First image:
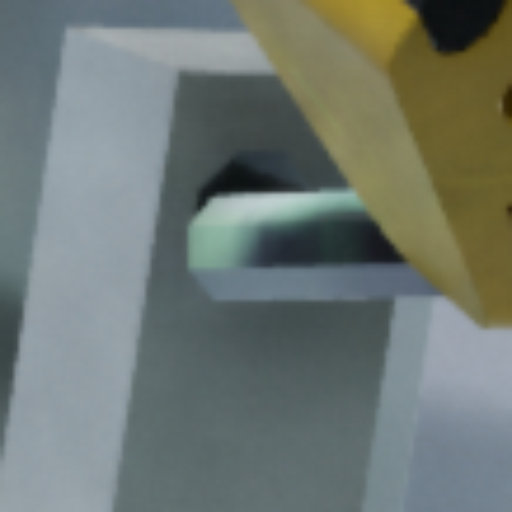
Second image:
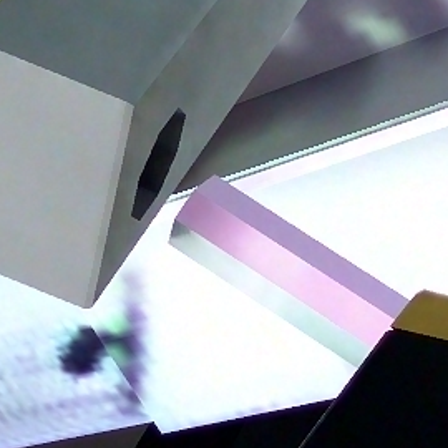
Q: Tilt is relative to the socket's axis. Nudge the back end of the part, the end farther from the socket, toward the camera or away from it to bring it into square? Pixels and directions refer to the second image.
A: Away from it
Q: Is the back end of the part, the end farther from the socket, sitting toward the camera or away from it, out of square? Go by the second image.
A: Toward the camera
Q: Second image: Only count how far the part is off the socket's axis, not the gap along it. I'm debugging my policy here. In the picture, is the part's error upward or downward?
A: Downward
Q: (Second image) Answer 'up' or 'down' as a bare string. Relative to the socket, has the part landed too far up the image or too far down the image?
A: down
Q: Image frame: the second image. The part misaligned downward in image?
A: Yes
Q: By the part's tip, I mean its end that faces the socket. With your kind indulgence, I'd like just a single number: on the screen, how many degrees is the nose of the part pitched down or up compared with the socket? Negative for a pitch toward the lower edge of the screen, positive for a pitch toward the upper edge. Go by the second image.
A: +10°
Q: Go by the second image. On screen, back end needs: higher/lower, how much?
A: Higher, 10°
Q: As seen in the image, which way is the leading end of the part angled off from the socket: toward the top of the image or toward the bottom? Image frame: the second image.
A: top
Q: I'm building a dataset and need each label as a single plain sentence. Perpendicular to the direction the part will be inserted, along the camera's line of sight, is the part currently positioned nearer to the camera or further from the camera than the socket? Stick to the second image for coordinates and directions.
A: It is positioned further from the camera.
